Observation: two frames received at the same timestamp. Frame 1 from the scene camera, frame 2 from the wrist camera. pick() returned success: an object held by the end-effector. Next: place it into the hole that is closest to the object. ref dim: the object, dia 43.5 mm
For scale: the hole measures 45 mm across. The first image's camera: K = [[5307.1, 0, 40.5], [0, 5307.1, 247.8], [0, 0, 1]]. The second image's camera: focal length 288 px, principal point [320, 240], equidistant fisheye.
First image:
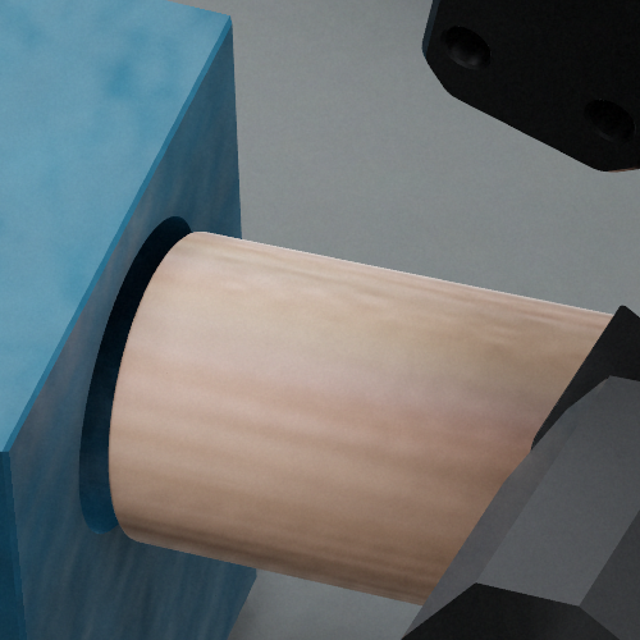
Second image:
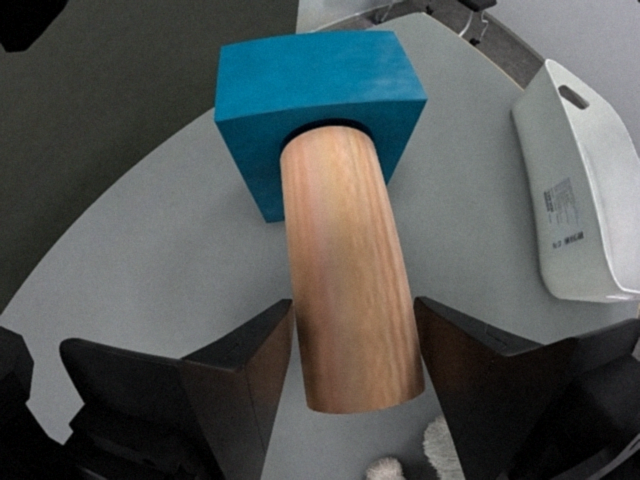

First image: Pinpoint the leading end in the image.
[169, 386]
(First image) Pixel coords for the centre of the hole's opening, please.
[139, 375]
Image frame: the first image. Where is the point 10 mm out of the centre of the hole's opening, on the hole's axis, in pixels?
[207, 392]
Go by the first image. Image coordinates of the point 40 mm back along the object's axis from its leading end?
[443, 445]
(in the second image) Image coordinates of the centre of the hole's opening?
[327, 149]
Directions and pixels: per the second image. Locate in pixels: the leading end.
[327, 157]
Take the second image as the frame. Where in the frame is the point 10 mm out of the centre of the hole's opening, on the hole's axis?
[330, 167]
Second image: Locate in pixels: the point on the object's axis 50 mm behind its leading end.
[346, 263]
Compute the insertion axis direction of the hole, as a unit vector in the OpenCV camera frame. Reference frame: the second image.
[-0.14, -0.95, 0.26]
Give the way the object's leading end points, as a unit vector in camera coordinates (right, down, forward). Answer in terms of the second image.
[-0.13, -0.93, 0.34]
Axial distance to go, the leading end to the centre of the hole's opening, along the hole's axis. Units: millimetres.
5 mm
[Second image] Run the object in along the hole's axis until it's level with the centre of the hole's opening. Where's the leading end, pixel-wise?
[326, 149]
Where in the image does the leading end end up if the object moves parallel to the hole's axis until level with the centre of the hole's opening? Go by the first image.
[138, 378]
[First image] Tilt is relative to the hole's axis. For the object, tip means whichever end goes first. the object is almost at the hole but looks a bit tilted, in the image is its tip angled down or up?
its tip is angled down.
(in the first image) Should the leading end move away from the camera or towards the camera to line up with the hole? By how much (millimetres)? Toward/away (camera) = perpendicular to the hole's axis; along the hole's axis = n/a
0 mm
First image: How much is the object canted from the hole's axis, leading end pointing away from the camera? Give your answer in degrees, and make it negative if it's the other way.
4
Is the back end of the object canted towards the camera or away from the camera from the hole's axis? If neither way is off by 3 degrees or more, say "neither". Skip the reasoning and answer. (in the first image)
Towards
